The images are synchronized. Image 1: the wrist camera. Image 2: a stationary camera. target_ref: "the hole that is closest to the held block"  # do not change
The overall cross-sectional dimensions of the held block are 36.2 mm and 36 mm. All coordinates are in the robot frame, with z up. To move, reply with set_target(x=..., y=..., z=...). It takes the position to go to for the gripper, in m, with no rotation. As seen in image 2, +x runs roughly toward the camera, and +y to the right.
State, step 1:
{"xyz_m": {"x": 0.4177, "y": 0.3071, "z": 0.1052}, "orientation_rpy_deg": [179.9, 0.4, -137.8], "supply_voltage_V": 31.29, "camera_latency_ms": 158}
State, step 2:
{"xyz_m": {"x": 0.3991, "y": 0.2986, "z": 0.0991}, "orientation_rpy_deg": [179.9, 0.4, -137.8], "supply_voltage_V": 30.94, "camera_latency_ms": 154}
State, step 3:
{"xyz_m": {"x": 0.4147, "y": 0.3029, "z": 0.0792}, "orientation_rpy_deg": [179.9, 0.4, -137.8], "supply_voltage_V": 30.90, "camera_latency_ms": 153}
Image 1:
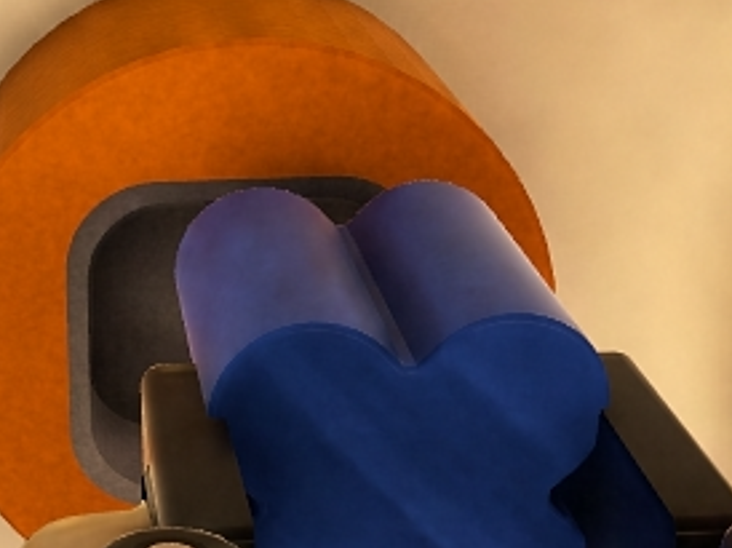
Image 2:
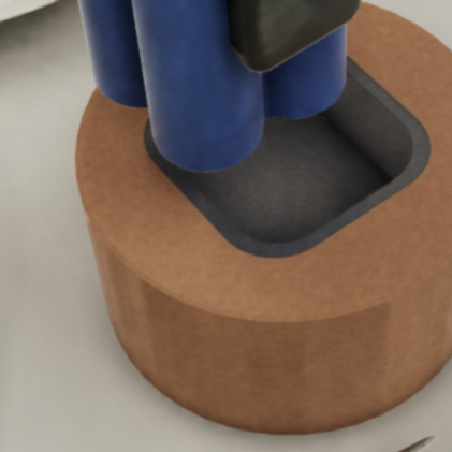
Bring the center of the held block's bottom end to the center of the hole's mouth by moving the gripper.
set_target(x=0.4161, y=0.3142, z=0.0642)

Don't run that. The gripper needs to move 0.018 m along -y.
set_target(x=0.4147, y=0.2849, z=0.0792)

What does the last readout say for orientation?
[179.9, 0.4, -137.8]
